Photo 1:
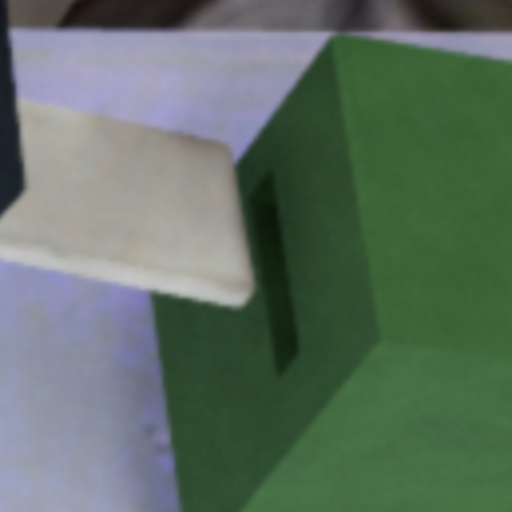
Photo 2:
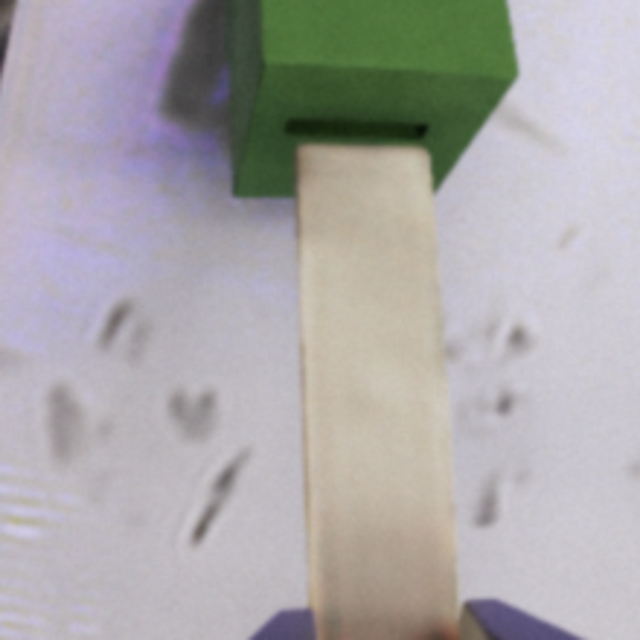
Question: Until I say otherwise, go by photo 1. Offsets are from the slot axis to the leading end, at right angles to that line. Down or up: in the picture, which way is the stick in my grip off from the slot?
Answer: up
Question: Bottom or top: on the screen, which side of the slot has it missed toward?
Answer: top
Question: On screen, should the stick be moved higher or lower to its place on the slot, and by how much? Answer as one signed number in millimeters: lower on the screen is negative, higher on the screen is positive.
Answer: -4 mm
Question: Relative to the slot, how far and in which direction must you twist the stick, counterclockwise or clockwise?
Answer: Twist it 5° clockwise.
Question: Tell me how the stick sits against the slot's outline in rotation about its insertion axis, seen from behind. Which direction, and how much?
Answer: Counterclockwise, 5 degrees
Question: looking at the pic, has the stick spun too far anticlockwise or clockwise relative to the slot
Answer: anticlockwise
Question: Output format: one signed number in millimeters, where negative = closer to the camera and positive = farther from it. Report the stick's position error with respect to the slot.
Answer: -4
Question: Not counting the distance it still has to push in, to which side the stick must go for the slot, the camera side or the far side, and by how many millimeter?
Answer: To the far side, 4 mm.
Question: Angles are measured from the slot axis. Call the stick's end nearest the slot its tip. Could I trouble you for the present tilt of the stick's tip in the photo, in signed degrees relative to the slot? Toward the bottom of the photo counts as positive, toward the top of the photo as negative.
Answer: +3°
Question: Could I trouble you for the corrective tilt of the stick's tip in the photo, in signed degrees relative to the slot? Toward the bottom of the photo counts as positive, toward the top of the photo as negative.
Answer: -3°
